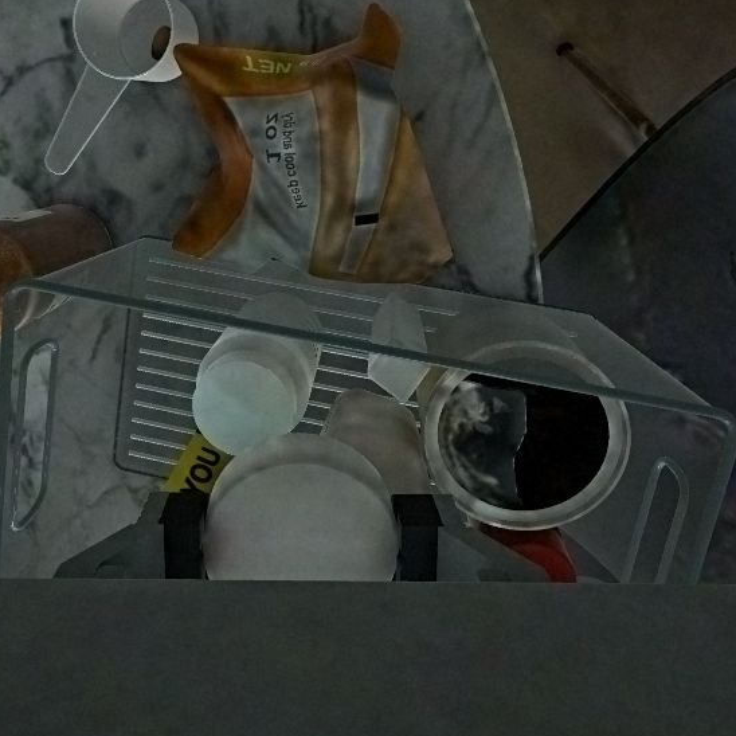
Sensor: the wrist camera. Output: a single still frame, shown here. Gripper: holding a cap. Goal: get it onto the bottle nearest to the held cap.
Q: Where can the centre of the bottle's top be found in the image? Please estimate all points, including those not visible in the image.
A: (242, 409)

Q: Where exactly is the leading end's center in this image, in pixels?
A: (299, 517)

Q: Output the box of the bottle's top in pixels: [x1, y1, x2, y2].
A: [191, 360, 293, 457]

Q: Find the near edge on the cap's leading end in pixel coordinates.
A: (330, 437)

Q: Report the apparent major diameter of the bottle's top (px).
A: 104

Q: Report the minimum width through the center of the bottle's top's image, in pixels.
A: 92

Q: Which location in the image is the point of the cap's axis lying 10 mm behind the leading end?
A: (300, 542)

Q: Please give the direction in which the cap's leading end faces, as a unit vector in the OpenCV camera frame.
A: [0.01, -0.20, 0.98]

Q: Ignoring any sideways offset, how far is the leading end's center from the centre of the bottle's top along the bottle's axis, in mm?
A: 87.0 mm

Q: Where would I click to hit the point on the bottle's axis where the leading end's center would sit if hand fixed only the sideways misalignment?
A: (173, 548)

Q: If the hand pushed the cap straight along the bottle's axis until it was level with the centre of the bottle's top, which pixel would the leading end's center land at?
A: (327, 384)

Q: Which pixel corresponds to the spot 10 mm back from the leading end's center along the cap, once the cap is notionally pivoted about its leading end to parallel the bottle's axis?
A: (294, 541)

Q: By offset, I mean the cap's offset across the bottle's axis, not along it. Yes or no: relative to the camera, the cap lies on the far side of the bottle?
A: No

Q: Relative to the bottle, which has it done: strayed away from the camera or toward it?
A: toward

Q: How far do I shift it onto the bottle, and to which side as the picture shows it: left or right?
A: 28.1 mm to the left

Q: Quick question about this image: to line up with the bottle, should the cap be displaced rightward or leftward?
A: It should be displaced leftward.

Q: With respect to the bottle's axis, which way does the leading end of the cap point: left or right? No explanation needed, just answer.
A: left

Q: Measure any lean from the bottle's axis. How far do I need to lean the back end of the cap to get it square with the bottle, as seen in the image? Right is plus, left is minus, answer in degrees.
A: -7°
